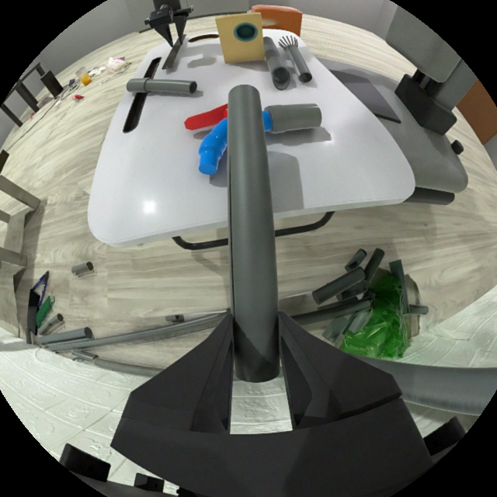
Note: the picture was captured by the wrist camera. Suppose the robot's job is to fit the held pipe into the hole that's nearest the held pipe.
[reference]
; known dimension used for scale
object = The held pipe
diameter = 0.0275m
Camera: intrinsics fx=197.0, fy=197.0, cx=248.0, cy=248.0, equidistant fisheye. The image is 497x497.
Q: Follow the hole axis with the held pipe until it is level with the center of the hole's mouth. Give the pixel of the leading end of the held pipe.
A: (243, 37)
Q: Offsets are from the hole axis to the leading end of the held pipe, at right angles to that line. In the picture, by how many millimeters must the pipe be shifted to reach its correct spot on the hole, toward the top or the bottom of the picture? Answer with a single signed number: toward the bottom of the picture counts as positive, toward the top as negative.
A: -9.9 mm
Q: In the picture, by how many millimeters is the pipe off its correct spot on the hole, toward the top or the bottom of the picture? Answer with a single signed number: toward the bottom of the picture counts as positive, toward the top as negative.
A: +9.9 mm
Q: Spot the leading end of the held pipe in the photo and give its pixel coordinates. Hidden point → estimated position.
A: (244, 96)
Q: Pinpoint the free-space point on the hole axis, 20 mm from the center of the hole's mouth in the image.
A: (245, 34)
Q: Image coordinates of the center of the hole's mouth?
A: (245, 32)
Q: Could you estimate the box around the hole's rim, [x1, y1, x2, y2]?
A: [235, 24, 255, 39]
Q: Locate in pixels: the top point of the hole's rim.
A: (245, 24)
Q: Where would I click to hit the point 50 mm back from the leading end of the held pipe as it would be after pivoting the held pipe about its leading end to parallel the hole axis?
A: (244, 131)
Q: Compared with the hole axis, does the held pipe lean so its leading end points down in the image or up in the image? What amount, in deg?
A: up, 5.0°
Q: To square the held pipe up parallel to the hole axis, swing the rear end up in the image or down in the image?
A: up
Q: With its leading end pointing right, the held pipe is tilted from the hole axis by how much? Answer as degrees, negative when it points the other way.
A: -1.3
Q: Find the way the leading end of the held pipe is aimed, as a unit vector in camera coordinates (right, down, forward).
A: [-0.04, -0.99, 0.15]
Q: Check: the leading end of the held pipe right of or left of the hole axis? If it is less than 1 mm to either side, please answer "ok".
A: left
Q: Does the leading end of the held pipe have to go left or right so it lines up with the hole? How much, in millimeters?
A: right, 4.5 mm
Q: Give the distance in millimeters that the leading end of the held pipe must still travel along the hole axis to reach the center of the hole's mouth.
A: Can't tell exactly from nearly end-on: about 214 to 254 mm. A look from the side would settle it.
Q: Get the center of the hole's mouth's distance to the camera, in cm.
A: 38.9 cm
